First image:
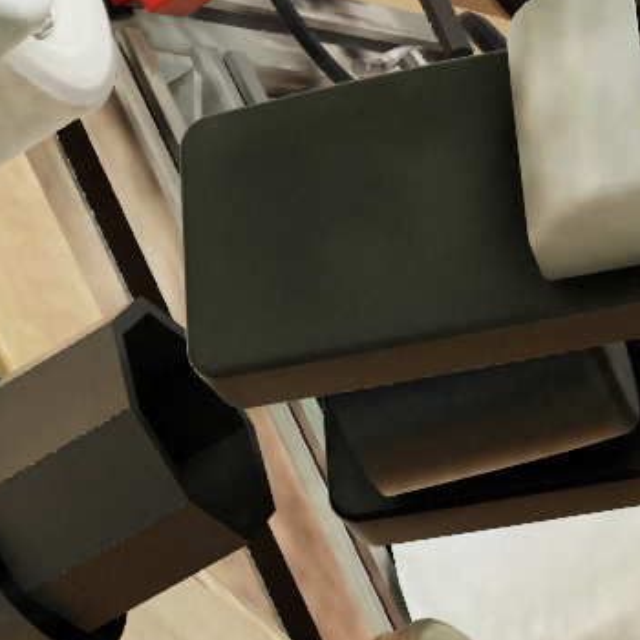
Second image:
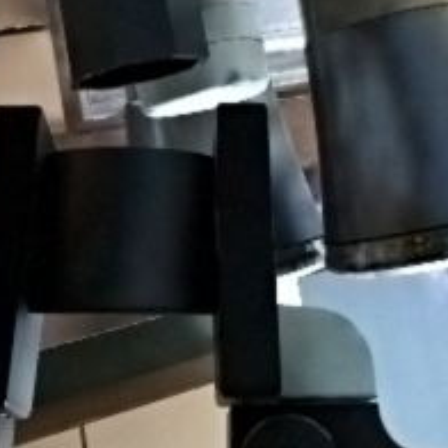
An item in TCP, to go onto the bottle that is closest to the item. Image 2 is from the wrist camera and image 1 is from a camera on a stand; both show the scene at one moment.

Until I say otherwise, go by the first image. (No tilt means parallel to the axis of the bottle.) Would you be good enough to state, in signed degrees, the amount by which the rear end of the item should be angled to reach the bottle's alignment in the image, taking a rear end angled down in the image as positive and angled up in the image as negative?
-11°

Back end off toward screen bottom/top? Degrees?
Toward screen bottom, 11°

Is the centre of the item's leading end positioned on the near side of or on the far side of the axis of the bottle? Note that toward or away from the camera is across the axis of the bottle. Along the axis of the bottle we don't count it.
Far side

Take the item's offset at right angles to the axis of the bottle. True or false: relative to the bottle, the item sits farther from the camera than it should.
True

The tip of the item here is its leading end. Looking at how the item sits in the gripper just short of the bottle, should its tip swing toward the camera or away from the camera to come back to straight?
Its tip should swing 8° away from the camera.
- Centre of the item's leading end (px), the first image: (337, 338)
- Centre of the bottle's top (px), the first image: (195, 416)
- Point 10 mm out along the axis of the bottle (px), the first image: (300, 356)
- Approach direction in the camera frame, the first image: [-0.81, 0.49, 0.32]
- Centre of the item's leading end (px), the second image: (133, 161)
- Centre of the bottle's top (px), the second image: (138, 73)
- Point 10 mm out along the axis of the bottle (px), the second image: (150, 141)
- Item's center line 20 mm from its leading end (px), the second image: (125, 311)
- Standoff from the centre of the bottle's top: 12 mm
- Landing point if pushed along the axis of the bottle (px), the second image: (118, 79)
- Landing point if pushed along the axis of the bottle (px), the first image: (210, 411)
